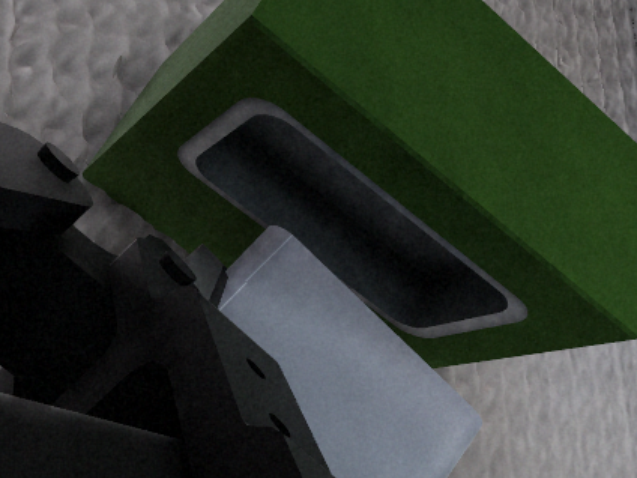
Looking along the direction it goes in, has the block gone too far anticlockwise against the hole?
Yes
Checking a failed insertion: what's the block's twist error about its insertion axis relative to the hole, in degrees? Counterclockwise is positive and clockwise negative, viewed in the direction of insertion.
12°
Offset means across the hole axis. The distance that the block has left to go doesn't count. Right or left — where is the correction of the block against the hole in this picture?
Left
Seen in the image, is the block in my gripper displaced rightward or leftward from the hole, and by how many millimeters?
Rightward, 9 mm
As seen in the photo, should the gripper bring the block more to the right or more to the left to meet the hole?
It should bring it more to the left.
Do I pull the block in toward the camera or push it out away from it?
Pull it in toward the camera, 17 mm.
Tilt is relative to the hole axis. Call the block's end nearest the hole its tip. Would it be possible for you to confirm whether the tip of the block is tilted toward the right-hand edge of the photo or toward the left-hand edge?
It is tilted toward the right-hand edge.
